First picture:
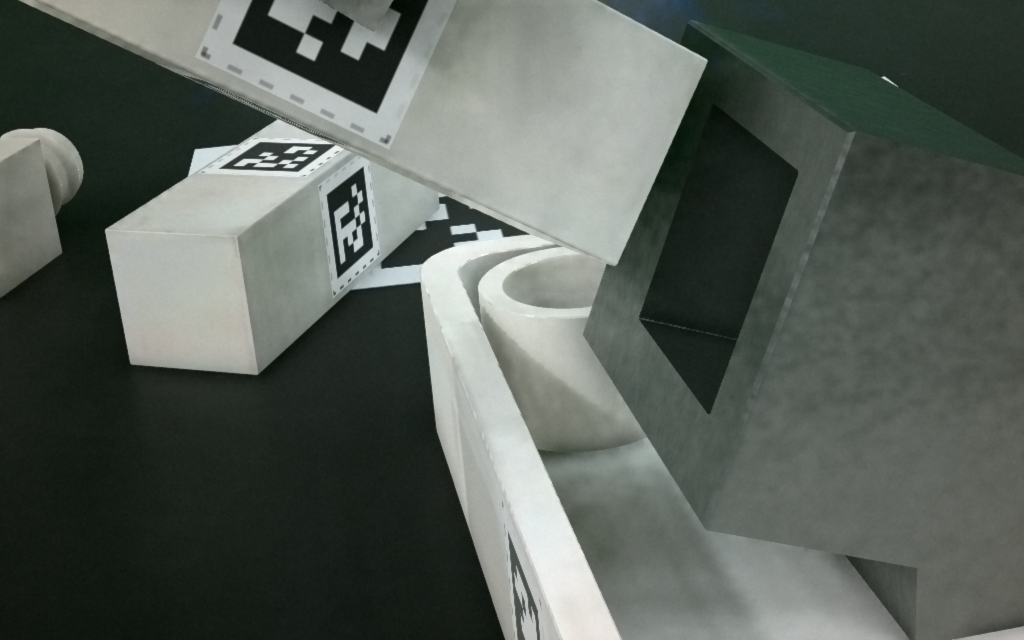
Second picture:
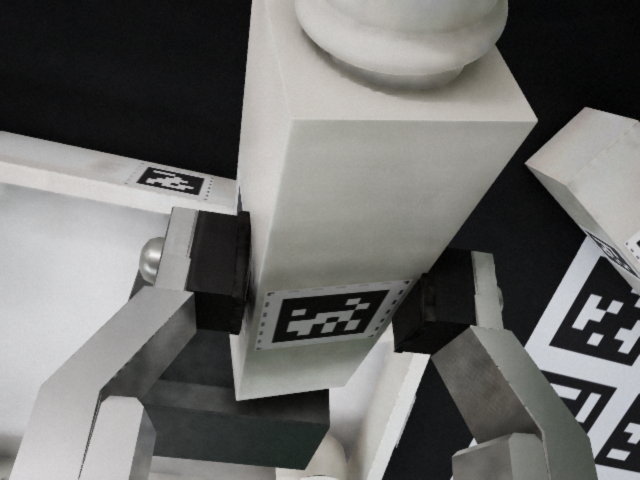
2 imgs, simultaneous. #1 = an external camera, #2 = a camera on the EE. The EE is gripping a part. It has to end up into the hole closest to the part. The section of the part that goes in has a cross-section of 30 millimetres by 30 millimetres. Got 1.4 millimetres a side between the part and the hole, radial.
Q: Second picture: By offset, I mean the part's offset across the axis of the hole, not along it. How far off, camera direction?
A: 2.6 mm too close to the camera.
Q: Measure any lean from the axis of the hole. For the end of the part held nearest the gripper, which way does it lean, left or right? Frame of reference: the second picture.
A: left
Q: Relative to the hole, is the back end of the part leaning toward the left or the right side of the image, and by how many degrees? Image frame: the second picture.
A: Toward the left side, 2 degrees
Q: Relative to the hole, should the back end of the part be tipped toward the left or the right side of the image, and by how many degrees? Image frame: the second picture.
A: Toward the right side, 2 degrees
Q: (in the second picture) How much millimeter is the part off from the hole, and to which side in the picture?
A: 21.5 mm to the right
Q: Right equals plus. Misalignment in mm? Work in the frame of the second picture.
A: 21.5 mm
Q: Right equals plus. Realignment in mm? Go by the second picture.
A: -21.5 mm
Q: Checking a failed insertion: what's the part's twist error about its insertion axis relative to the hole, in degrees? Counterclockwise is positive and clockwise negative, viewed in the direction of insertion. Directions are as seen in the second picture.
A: 13°
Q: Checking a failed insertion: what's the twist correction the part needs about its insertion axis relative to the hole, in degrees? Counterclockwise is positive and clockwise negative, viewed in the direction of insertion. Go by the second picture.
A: -13°
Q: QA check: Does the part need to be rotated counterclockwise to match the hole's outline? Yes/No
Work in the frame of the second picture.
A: No
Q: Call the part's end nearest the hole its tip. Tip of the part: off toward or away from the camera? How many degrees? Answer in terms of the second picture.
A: Away, 12°
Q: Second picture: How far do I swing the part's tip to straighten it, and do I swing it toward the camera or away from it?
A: 12°, toward the camera
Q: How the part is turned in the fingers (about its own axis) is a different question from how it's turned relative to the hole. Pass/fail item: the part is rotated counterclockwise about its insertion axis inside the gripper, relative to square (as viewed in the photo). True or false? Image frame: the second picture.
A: True
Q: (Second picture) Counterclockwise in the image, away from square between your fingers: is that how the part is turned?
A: Yes
